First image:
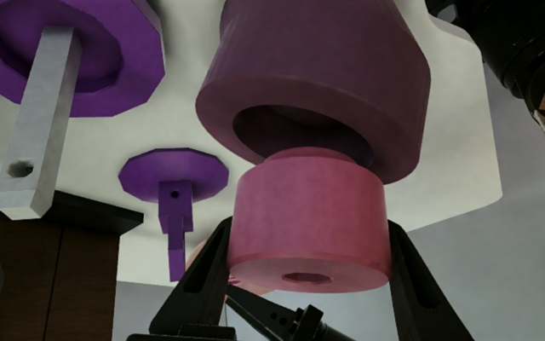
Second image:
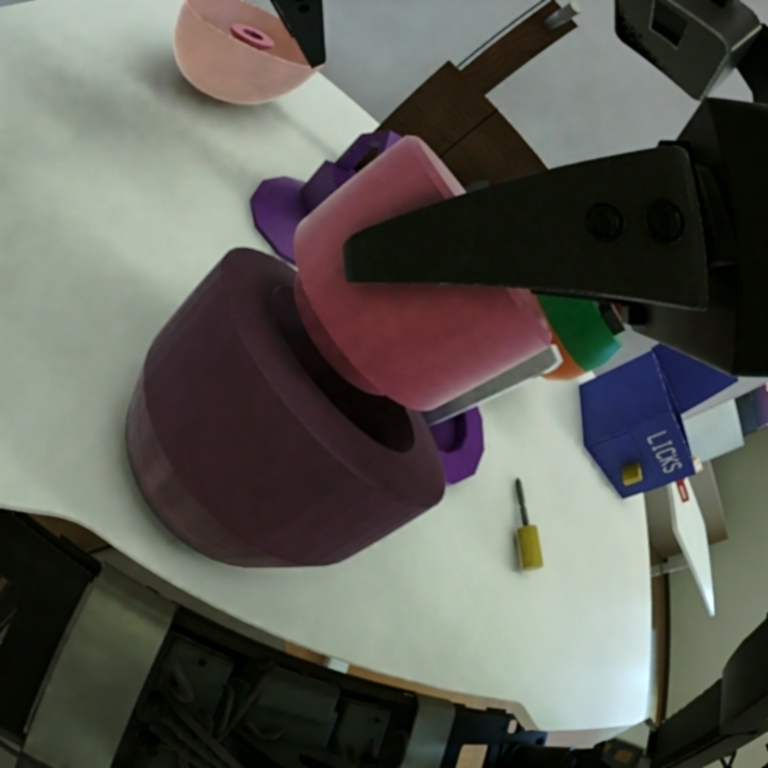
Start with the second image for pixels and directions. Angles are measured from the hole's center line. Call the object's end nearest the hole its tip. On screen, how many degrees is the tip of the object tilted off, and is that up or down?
5°, up
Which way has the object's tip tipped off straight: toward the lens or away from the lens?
Away from the lens, by 15°.
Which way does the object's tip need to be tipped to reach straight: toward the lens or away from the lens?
Toward the lens, by 15°.
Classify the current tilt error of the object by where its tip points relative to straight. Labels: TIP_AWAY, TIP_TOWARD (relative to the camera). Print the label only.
TIP_AWAY
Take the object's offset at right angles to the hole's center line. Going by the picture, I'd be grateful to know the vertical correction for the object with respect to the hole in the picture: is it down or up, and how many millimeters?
Down, 9.8 mm
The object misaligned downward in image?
No
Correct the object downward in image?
Yes
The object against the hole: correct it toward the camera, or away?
away
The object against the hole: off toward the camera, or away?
toward the camera
